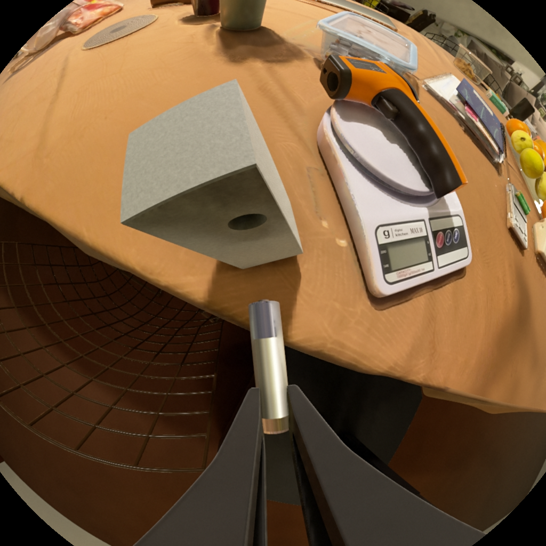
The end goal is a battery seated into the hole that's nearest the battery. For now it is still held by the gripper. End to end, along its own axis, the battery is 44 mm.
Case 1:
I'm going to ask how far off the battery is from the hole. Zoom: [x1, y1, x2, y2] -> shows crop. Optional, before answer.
[70, 150, 370, 450]
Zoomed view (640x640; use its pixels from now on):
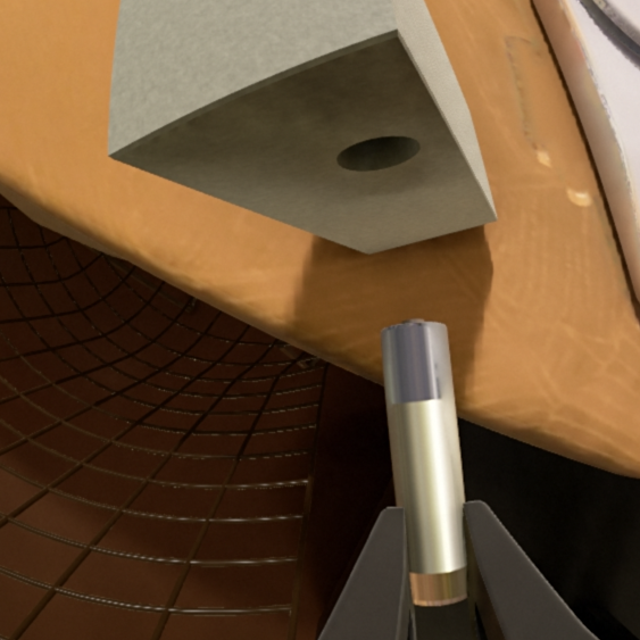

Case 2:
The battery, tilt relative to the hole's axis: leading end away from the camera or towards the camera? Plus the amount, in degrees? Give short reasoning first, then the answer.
If it were straight, the battery would be seen about 87° from end-on
It's seen about 79° from end-on
Its rear end leans 87 - 79 = 8° towards the camera, so its leading end points away from the camera
=> away, 8°

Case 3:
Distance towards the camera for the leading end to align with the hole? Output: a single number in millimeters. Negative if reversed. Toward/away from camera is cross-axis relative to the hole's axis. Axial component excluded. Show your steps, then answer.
Leading end at (412,320), hole at (378,154)
Gap along the axis ≈ 28.1 mm
Pushed straight in, it lands at (378,155)
Its miss has a component of 0.8 px away from the camera
Scale that way ≈ 2.27 px/mm
Offset = 0.8 / 2.27 = 0.4 mm
=> 0.4

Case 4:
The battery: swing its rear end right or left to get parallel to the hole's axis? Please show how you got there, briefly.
Leading end at (412,320)
30 mm back along its center line: (431,512)
If it were straight, that would be at (452,502)
The difference has a component of 22.3 px left
At about 6.47 px/mm, that's 22.3 / 6.47 = 3.4 mm
Its rear end leans asin(3.4 / 30) = 7° that way, so its leading end points right
=> right

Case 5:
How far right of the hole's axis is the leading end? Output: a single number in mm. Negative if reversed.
0.0

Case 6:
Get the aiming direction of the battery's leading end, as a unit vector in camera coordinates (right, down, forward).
[-0.10, -0.95, 0.29]

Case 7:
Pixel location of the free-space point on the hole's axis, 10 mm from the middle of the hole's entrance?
(389,210)

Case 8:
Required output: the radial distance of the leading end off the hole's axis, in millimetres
0.4 mm
